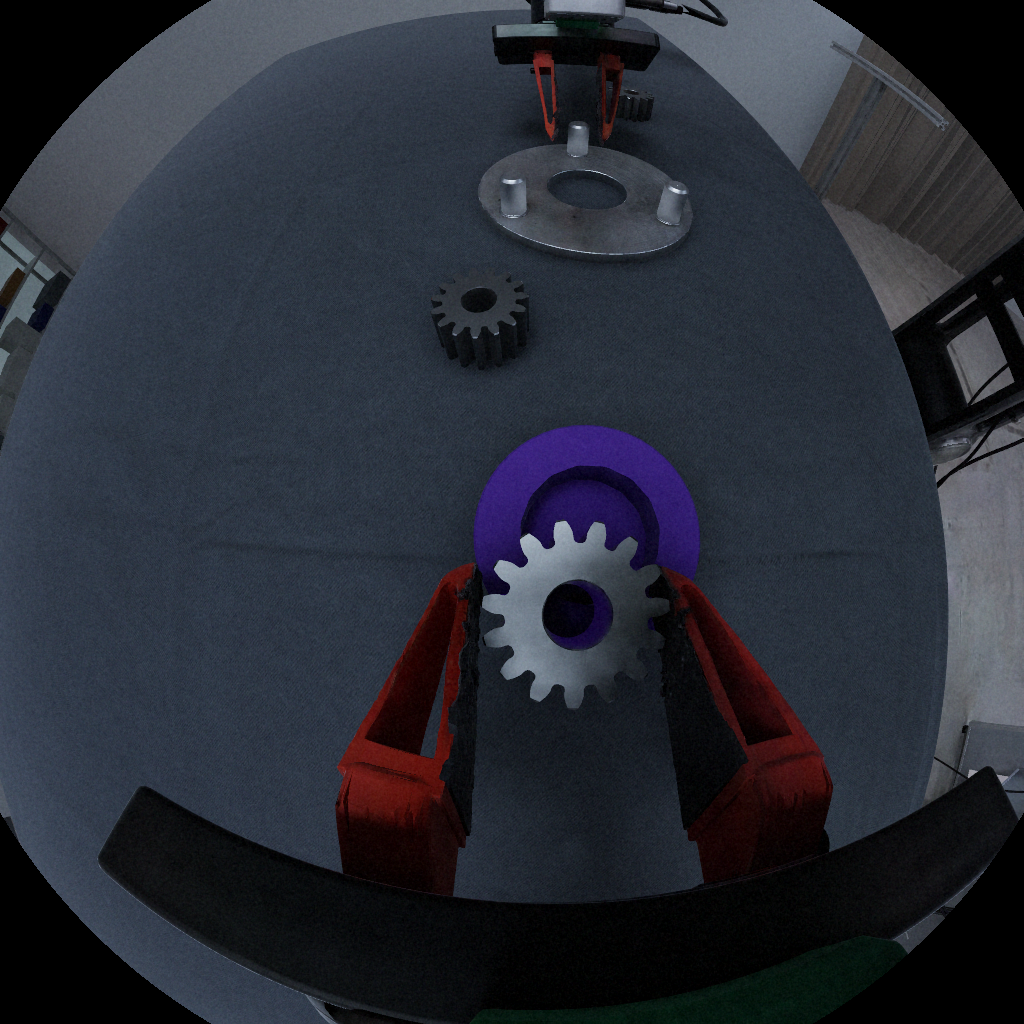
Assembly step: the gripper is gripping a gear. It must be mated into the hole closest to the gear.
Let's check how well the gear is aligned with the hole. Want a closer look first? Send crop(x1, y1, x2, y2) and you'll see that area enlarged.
crop(300, 350, 840, 890)
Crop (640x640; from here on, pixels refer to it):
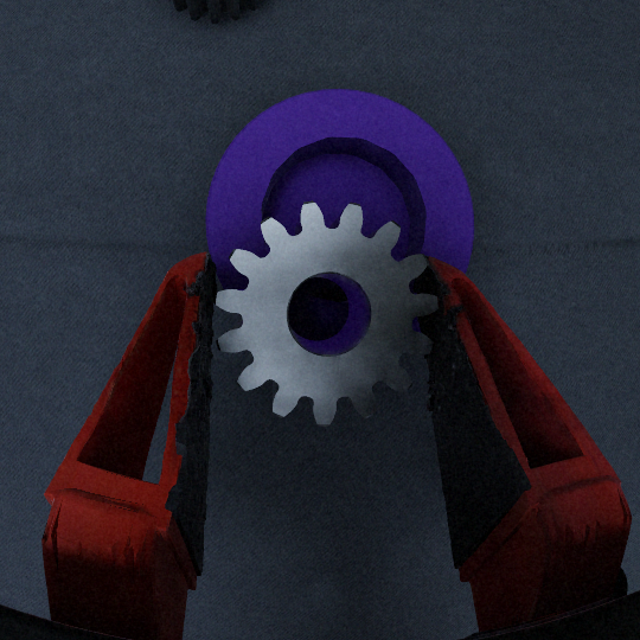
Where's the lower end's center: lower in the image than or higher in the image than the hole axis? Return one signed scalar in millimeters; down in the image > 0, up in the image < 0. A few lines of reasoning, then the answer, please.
Lower end at (317, 309), hole at (345, 217)
Gap along the axis ≈ 6.4 mm
Pushed straight in, it lands at (314, 308)
Its miss has a component of 90.9 px down in the image
Scale that way ≈ 4.0 px/mm
Offset = 90.9 / 4.0 = 22.7 mm
Answer: 22.7
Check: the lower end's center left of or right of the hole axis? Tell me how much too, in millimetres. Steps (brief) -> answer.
Lower end at (317, 309), hole at (345, 217)
Gap along the axis ≈ 6.4 mm
Pushed straight in, it lands at (314, 308)
Its miss has a component of 33.1 px left
Scale that way ≈ 3.97 px/mm
Offset = 33.1 / 3.97 = 8.3 mm
Answer: Left, 8.3 mm
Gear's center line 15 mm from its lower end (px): (323, 311)
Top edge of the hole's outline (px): (342, 136)
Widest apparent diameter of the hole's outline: 167 px
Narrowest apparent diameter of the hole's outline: 163 px
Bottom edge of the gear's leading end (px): (316, 397)
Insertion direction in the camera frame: [0.04, 0.21, 0.98]
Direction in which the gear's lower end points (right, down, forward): [0.05, 0.20, 0.98]
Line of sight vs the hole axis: 13°
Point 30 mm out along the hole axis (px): (369, 191)
